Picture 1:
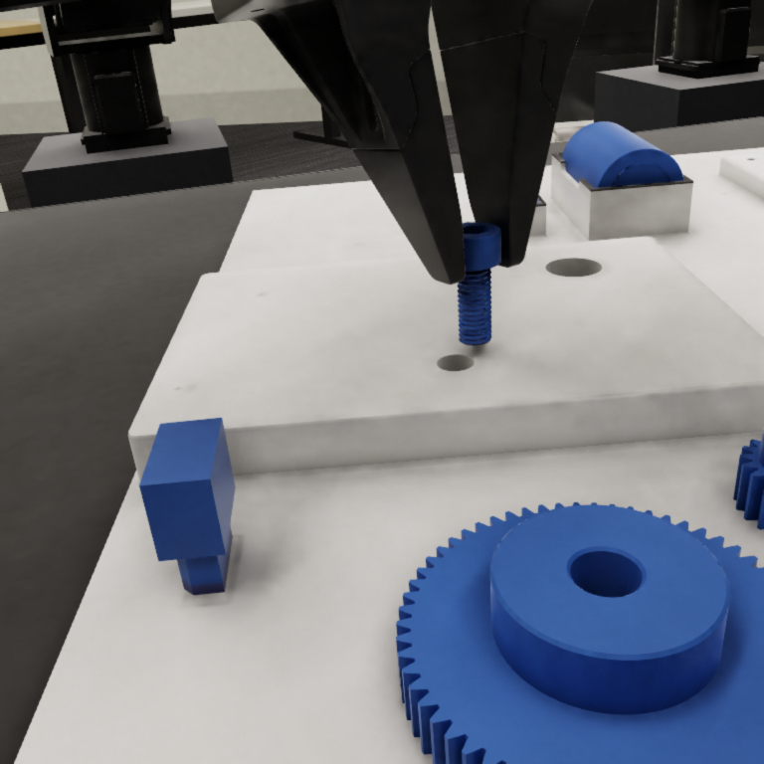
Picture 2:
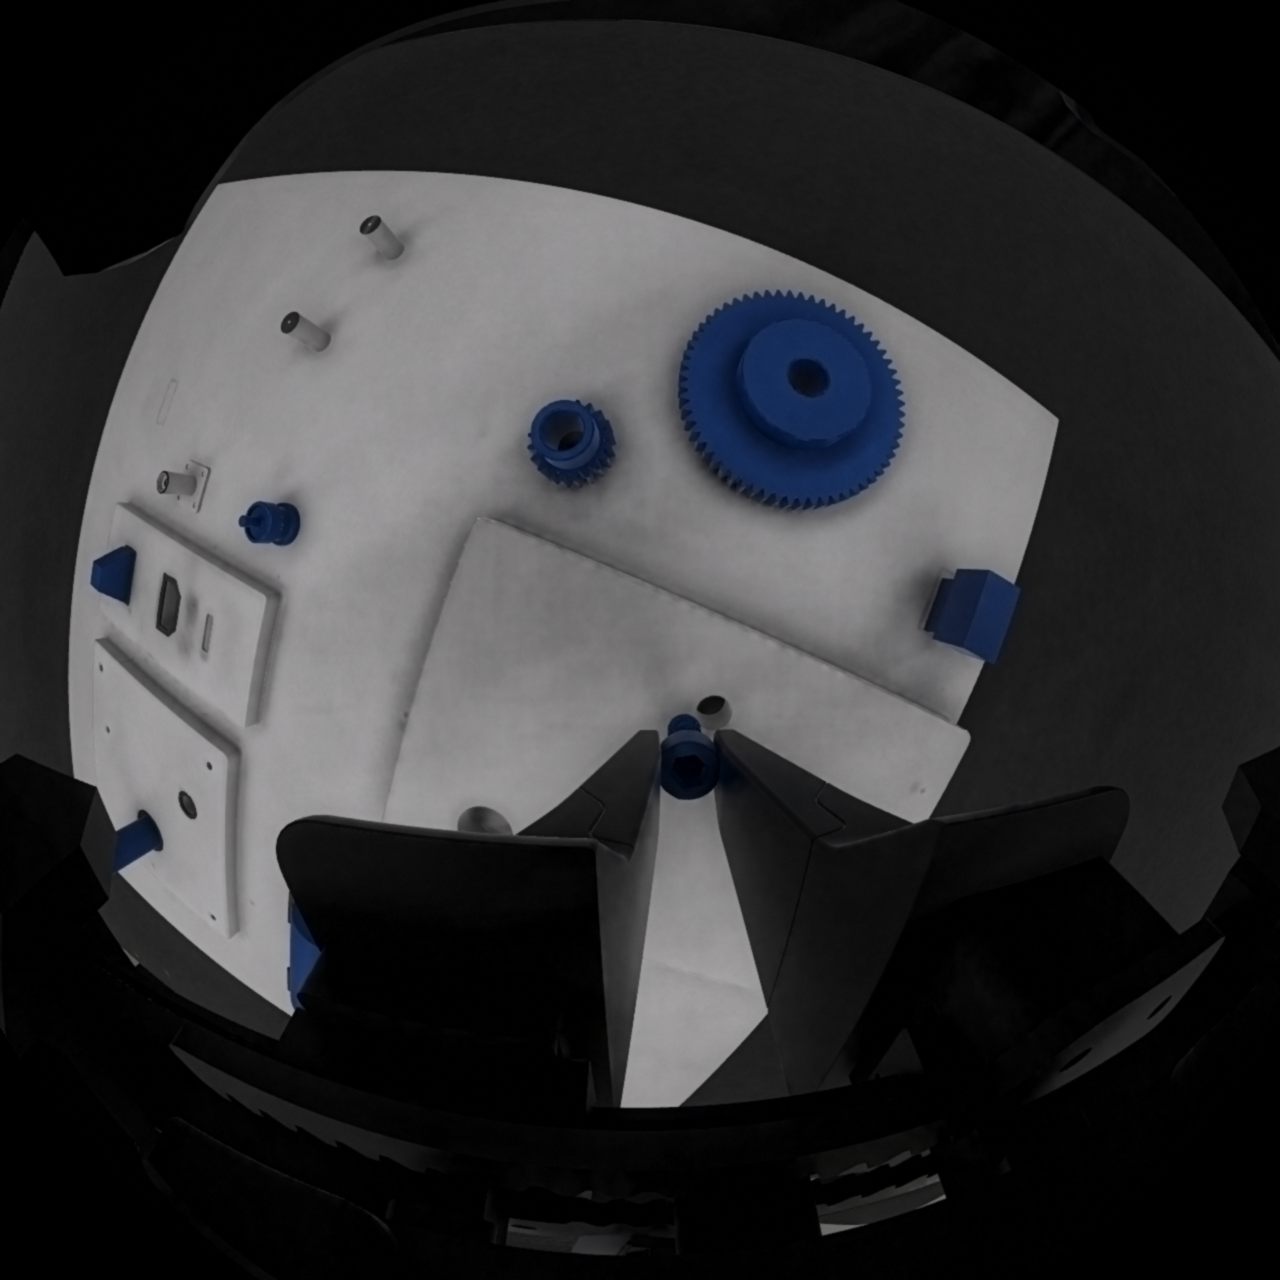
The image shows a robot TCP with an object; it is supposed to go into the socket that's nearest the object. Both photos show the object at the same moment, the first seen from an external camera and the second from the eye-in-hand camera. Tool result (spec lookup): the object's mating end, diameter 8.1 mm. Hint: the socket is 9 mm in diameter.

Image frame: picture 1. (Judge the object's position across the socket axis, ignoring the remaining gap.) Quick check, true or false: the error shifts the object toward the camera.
False
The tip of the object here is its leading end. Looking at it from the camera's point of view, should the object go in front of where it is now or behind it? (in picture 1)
front
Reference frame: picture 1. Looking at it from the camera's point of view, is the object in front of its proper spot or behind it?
behind
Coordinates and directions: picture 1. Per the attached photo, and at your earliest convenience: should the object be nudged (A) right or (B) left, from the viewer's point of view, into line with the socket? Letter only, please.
B
